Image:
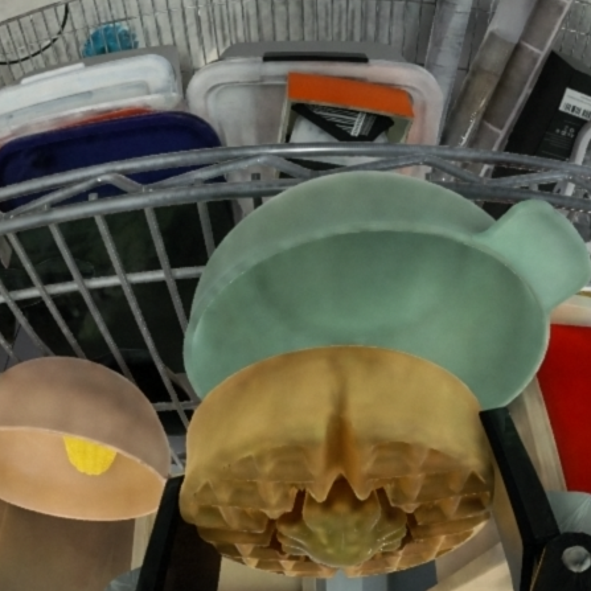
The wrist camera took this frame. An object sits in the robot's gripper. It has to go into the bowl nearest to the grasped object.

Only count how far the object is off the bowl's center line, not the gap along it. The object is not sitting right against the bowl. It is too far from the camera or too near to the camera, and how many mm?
Too near to the camera, by 21 mm.
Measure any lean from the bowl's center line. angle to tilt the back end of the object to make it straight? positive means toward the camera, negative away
-9°
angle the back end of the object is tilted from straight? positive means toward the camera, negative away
+9°
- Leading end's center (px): (337,447)
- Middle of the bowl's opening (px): (369,371)
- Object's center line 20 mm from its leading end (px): (340,518)
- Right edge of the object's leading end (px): (479,435)
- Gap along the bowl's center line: 37 mm
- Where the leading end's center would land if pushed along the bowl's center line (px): (329,332)
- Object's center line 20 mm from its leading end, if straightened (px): (341,524)
